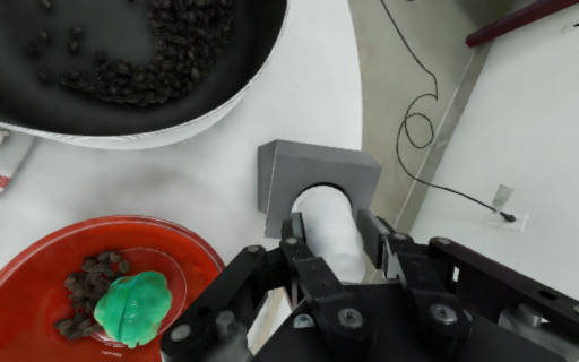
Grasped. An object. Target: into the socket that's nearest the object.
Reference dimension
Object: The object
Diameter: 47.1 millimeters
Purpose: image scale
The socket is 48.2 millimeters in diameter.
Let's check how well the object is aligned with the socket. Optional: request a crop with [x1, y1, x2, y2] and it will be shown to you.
[230, 130, 420, 320]
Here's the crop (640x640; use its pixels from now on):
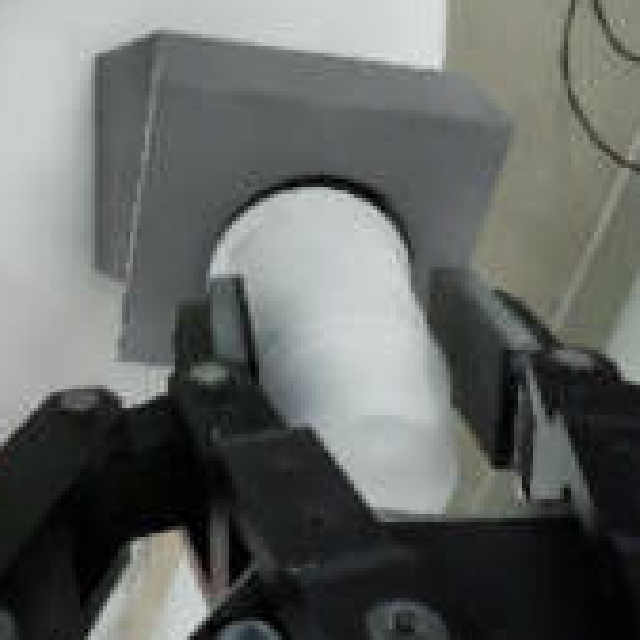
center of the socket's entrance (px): [313, 267]
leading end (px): [307, 279]
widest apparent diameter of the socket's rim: 203 px
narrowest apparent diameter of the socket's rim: 172 px
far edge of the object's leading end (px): [331, 360]
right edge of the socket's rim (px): [412, 240]
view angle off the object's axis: 29.4°
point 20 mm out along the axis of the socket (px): [327, 314]
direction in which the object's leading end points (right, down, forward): [-0.04, -0.36, 0.93]
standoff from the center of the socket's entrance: 3 mm
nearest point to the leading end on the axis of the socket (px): [314, 273]
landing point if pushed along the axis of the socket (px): [306, 273]
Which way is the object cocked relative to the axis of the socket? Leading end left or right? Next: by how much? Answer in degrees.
1.3° left
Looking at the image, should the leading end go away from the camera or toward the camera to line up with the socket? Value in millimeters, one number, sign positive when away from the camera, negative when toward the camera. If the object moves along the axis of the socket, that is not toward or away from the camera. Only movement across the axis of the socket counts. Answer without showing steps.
-1
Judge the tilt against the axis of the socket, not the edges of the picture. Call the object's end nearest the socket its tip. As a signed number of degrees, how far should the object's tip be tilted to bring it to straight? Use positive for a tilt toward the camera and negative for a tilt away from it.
+3.6°
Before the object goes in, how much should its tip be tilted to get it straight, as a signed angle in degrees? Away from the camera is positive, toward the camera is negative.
-3.6°
